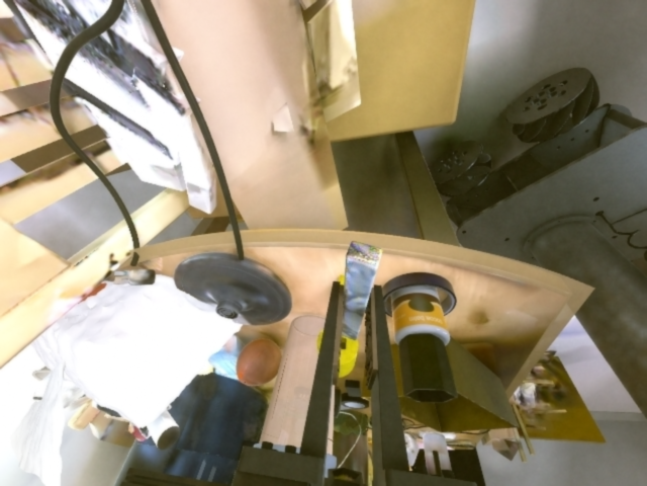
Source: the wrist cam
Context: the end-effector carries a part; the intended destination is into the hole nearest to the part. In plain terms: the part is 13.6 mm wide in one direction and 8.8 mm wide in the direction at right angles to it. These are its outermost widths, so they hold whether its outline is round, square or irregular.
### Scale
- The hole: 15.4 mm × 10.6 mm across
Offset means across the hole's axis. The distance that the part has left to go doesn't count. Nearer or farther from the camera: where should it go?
farther
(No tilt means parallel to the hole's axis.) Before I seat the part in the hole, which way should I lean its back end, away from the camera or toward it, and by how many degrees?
Away from the camera, by 10 degrees.
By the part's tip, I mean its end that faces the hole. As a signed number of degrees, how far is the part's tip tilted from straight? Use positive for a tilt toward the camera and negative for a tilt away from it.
-10°
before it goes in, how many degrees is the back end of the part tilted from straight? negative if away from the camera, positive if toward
+10°
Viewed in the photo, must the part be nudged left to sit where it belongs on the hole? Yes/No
Yes
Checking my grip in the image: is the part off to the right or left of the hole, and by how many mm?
Right, 9 mm
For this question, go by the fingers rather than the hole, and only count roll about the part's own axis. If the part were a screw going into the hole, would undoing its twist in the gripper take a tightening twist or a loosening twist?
It would take a loosening twist of 15 degrees.
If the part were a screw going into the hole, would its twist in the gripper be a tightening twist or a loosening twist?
It would be a tightening twist of 15 degrees.
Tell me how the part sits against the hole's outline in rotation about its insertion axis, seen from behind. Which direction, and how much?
Clockwise, 15 degrees
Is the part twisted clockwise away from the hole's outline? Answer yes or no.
Yes
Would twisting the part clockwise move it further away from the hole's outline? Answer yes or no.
Yes
